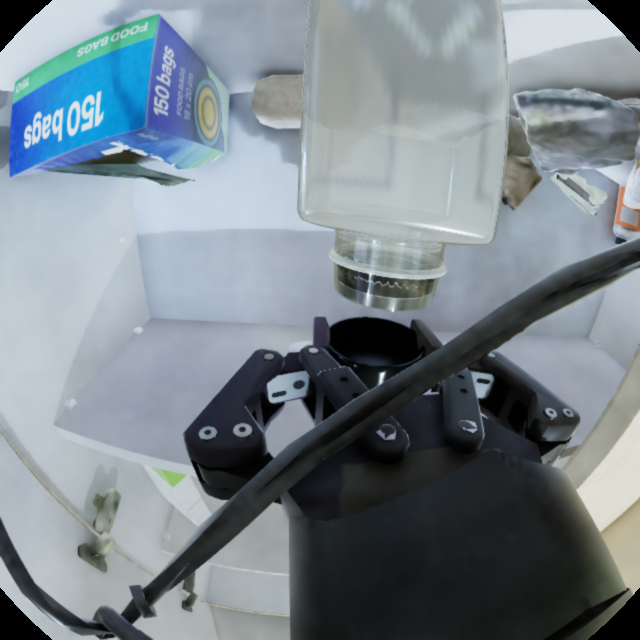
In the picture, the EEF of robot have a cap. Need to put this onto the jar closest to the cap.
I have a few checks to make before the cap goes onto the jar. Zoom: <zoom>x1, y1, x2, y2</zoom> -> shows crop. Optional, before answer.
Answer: <zoom>310, 240, 470, 400</zoom>
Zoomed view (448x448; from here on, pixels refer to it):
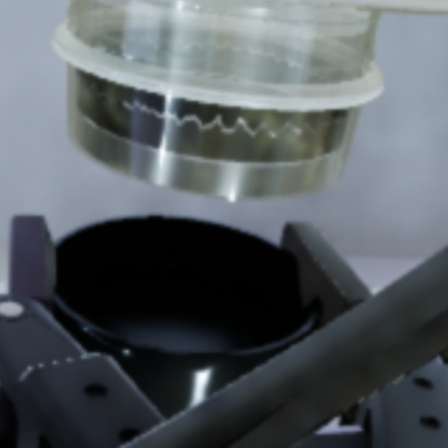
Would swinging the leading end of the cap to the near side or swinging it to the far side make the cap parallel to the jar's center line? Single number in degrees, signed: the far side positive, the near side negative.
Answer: -1
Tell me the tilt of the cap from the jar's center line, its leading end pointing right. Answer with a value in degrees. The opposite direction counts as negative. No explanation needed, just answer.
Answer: -1
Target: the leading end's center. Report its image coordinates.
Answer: (183, 274)
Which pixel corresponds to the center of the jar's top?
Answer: (206, 141)
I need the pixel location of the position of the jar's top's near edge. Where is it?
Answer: (199, 197)
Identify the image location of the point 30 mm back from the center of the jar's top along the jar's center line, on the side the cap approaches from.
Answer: (184, 289)
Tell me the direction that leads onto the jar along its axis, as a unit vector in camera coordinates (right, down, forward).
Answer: [0.05, -0.89, -0.45]
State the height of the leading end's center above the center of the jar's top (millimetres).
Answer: 27.1 mm
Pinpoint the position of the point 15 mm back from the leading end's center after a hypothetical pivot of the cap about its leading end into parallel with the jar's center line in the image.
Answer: (172, 340)
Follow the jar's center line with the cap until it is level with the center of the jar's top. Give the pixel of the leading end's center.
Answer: (203, 140)
